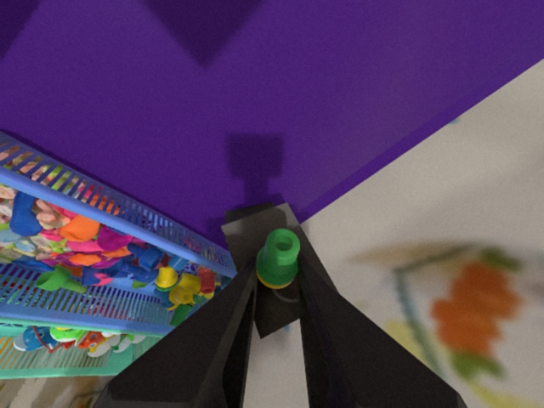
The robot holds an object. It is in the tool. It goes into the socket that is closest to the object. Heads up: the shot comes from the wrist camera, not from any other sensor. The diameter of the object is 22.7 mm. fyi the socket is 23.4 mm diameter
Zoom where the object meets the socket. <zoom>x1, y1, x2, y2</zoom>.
<zoom>200, 180, 340, 320</zoom>
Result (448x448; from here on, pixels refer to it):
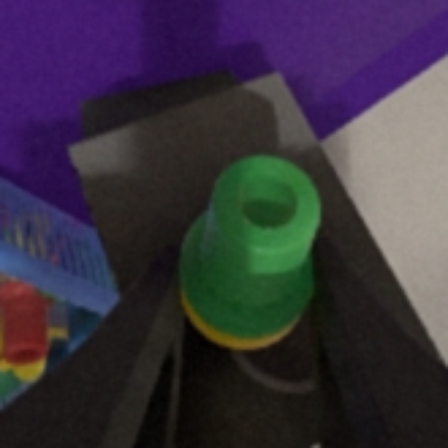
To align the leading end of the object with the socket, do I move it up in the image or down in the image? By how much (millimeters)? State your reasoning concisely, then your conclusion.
Leading end at (242, 283), socket at (291, 311)
Gap along the axis ≈ 6.7 mm
Pushed straight in, it lands at (240, 293)
Its miss has a component of 17.8 px up in the image
Scale that way ≈ 5.62 px/mm
Offset = 17.8 / 5.62 = 3.2 mm
So: 3.2 mm down
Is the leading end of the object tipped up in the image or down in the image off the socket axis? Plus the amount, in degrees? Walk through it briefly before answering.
Leading end at (242, 283)
30 mm back along its center line: (265, 205)
If it were straight, that would be at (258, 223)
The difference has a component of 18.9 px up in the image
At about 6.92 px/mm, that's 18.9 / 6.92 = 2.7 mm
Its rear end leans asin(2.7 / 30) = 5° that way, so its leading end points down in the image
So: 5° down
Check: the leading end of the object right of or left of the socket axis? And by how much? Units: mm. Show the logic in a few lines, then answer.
Leading end at (242, 283), socket at (291, 311)
Gap along the axis ≈ 6.7 mm
Pushed straight in, it lands at (240, 293)
Its miss has a component of 51.1 px left
Scale that way ≈ 5.4 px/mm
Offset = 51.1 / 5.4 = 9.5 mm
So: 9.5 mm left
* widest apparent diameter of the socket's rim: 136 px
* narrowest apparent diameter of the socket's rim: 125 px
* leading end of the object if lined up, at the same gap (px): (297, 302)
